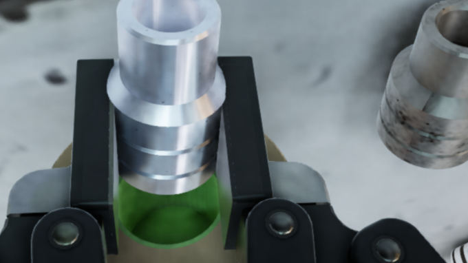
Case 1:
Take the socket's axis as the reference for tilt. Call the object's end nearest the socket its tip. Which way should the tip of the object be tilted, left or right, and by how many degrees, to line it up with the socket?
Right, 5 degrees
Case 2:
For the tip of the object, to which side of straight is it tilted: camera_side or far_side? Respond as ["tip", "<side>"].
["tip", "camera_side"]
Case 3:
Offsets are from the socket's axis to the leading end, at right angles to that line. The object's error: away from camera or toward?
Away from the camera.
